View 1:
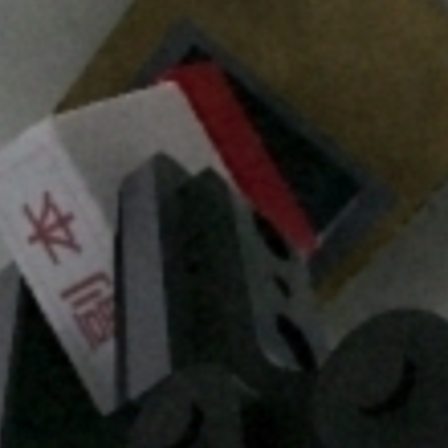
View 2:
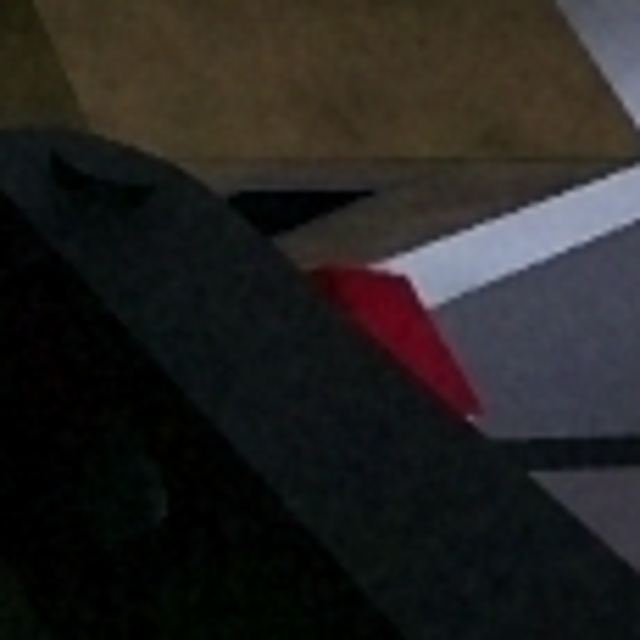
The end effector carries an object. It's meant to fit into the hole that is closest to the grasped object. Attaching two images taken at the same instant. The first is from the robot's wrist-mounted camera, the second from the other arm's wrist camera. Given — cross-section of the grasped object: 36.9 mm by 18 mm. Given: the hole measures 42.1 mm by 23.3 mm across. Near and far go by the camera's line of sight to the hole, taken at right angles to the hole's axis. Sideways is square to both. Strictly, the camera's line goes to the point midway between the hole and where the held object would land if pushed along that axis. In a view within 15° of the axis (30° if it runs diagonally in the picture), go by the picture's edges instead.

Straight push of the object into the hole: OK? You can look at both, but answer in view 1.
Not yet. Twist the object 19° counterclockwise, as seen from its back end. Then guide it straight in.
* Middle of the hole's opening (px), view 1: x=241, y=162
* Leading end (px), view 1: x=224, y=175
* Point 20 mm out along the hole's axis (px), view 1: x=213, y=184
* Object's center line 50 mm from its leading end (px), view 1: x=119, y=241
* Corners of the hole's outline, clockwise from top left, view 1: x=194, y=42, x=369, y=191, x=287, y=279, x=123, y=135
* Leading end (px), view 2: x=258, y=301
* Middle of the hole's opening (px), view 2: x=225, y=229
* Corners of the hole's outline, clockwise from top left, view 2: x=86, y=263, x=239, y=191, x=383, y=190, x=213, y=262
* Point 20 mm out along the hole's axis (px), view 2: x=287, y=357
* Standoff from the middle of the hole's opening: 11.5 mm
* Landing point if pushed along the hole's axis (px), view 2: x=223, y=228
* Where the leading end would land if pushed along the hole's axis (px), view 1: x=239, y=163
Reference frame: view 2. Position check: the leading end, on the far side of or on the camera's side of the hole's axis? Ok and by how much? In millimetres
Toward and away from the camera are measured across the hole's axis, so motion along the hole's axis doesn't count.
Camera's side, 0.3 mm
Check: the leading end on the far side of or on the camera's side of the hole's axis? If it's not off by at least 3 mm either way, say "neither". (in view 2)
neither
